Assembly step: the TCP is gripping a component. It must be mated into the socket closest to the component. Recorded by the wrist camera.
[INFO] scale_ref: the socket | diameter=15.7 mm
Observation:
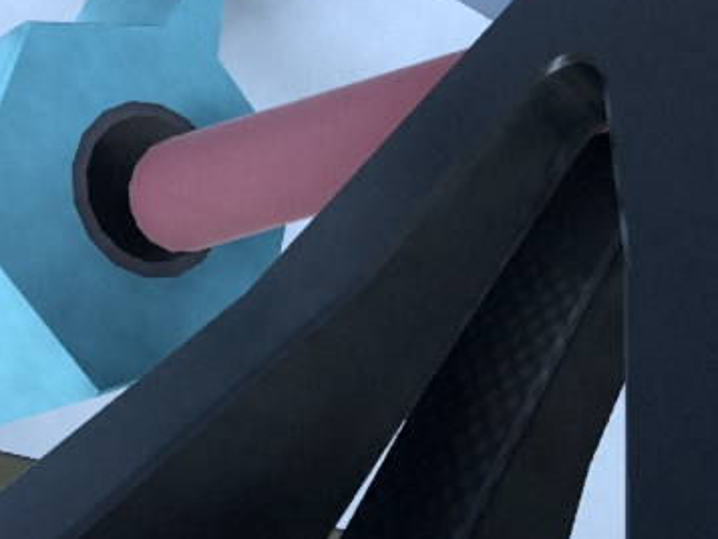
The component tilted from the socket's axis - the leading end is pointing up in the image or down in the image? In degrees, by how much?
Up, 4 deg
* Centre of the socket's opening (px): x=153, y=187
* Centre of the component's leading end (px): x=164, y=199
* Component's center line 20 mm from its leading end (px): x=303, y=156
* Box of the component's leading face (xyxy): [120, 148, 205, 252]
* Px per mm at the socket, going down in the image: 9.5
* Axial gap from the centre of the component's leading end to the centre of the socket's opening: 1 mm
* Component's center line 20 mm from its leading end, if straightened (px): x=299, y=143
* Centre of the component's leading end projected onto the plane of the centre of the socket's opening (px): x=156, y=203
